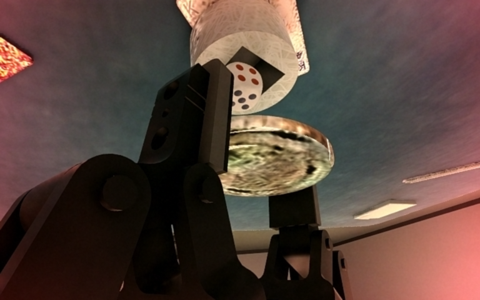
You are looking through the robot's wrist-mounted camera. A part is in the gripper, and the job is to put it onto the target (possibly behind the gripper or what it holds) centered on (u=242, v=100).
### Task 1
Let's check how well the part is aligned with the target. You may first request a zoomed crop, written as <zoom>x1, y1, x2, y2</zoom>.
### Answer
<zoom>150, 40, 360, 250</zoom>
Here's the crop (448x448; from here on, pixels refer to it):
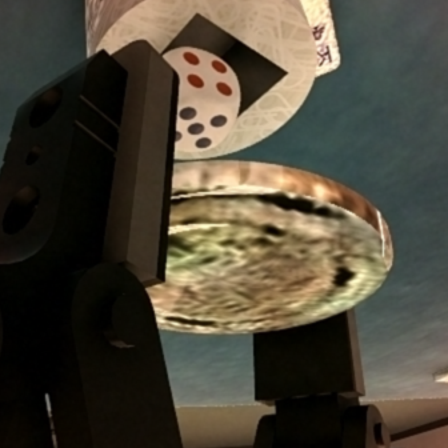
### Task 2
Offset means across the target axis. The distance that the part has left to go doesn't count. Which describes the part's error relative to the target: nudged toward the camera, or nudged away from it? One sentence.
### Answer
It's nudged toward the camera.
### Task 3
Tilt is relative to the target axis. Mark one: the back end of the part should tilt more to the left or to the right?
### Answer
right
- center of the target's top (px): [196, 128]
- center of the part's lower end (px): [219, 261]
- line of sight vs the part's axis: 63°
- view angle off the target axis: 48°
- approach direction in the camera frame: [-0.13, -0.85, 0.51]
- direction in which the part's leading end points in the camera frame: [0.03, -0.87, 0.50]
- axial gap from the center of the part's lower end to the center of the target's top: 36.0 mm
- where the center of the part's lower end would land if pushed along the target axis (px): [193, 117]
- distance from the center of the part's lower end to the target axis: 3.8 mm
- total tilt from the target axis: 9°
